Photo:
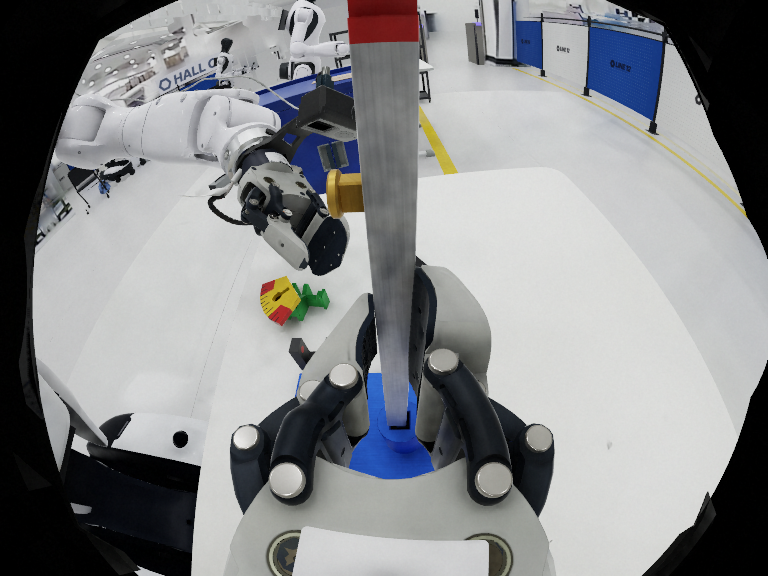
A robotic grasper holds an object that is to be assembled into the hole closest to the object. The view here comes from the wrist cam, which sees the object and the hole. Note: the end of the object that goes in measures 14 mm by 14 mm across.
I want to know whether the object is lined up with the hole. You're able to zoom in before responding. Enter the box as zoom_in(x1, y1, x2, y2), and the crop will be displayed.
zoom_in(340, 350, 440, 450)
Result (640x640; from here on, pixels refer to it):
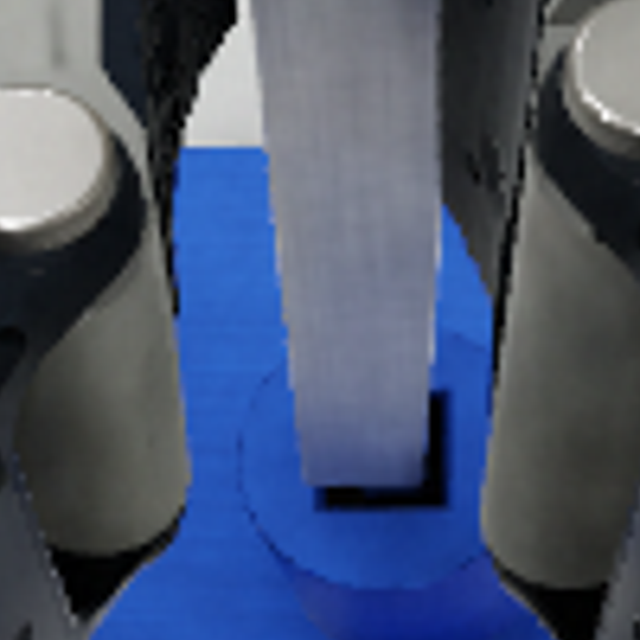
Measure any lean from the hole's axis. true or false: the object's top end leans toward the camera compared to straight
true
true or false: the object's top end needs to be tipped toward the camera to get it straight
false
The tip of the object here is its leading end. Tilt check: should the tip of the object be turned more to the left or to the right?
right
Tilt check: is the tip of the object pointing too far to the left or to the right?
left
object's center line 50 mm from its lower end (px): (359, 273)
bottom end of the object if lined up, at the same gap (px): (377, 430)
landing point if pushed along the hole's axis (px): (369, 451)
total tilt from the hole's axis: 6 deg
